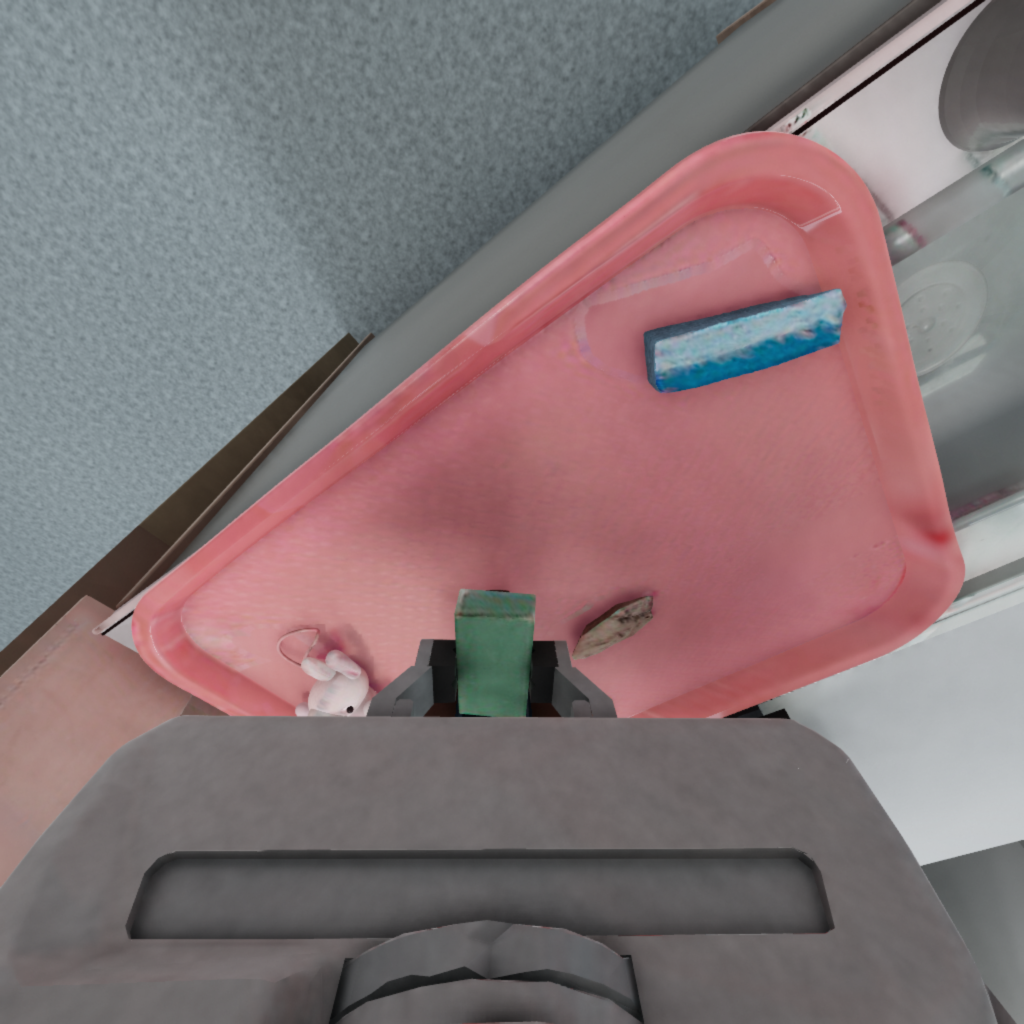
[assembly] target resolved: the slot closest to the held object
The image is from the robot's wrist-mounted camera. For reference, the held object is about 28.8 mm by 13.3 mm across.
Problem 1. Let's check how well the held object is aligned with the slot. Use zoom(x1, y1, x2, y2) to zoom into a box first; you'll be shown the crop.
zoom(390, 610, 580, 800)
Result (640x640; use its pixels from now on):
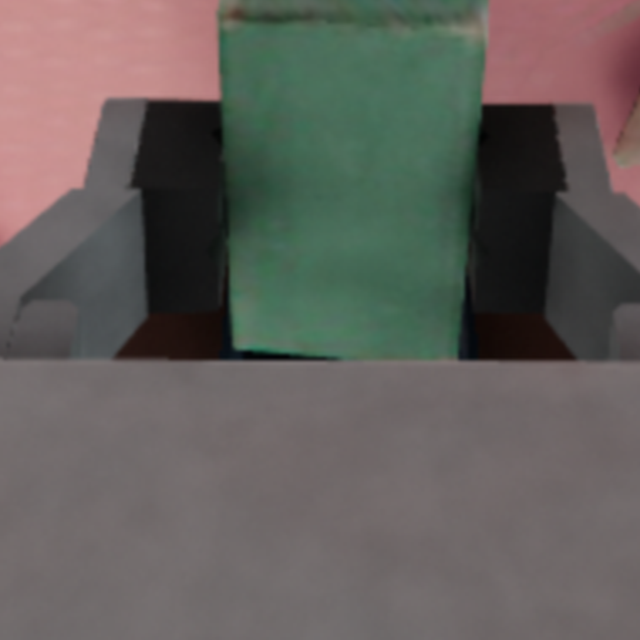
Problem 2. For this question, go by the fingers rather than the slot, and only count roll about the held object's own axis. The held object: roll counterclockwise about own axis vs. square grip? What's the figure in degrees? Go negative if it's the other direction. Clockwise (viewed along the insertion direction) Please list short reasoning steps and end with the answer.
Across its leading end, its midline runs from [239, 304] to [459, 324]
Square in the fingers, that would run from [238, 313] to [459, 315]
So it's rolled about 5° clockwise
Final answer: -5
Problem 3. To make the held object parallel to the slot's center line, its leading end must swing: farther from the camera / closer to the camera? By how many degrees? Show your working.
Leading end at [349, 314]
50 mm back along its center line: [355, 53]
If it were straight, that would be at [349, 47]
The difference has a component of 6.5 px closer to the camera
At about 6.69 px/mm, that's 6.5 / 6.69 = 1.0 mm
Its rear end leans asin(1.0 / 50) = 1° that way, so its leading end points farther from the camera
Final answer: 1° closer
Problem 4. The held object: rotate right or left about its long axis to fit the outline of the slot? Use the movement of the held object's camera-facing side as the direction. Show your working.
Across its leading end, its midline runs from [239, 304] to [459, 324]
Matched to the slot, that would run from [238, 312] to [459, 315]
So it's rolled about 5° left
Final answer: right
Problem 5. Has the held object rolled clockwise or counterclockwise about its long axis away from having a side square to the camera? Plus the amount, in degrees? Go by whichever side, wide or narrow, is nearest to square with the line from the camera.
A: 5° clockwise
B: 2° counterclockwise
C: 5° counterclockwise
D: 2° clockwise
A
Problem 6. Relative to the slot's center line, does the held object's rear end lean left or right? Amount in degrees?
1° right
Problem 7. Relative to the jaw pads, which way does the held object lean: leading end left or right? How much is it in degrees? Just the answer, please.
0°
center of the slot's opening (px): [349, 327]
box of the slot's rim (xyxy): [228, 276, 468, 381]
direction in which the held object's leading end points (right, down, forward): [-0.04, 0.82, 0.57]
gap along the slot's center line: 3.0 mm
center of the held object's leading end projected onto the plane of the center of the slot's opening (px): [349, 328]
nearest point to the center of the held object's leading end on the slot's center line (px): [349, 313]
